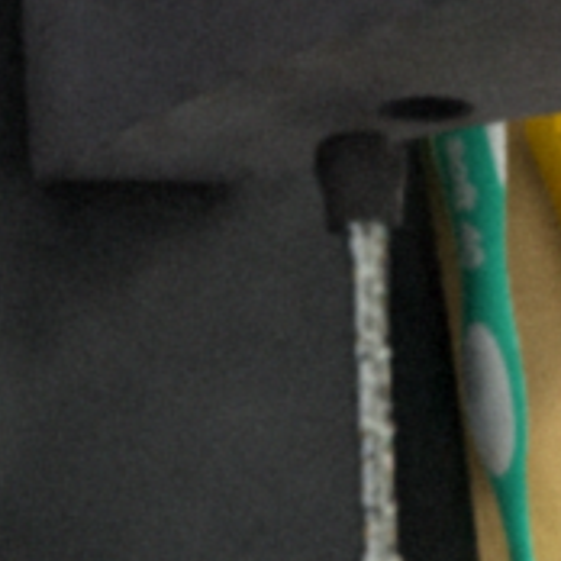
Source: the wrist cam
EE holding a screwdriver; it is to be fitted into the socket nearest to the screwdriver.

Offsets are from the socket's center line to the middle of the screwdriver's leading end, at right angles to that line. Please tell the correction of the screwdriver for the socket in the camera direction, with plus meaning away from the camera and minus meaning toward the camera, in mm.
+2.8 mm

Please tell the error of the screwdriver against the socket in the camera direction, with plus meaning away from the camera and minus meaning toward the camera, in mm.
-2.8 mm

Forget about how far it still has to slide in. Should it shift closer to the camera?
No

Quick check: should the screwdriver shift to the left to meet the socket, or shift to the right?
It should shift to the right.

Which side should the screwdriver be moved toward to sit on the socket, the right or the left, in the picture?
right

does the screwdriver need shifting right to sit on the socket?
yes

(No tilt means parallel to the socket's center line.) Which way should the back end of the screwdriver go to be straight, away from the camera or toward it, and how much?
Away from the camera, 7 degrees.

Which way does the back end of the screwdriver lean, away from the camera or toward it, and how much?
Toward the camera, 7 degrees.

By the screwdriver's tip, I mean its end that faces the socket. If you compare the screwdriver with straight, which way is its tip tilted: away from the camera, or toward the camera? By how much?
Away from the camera, 7 degrees
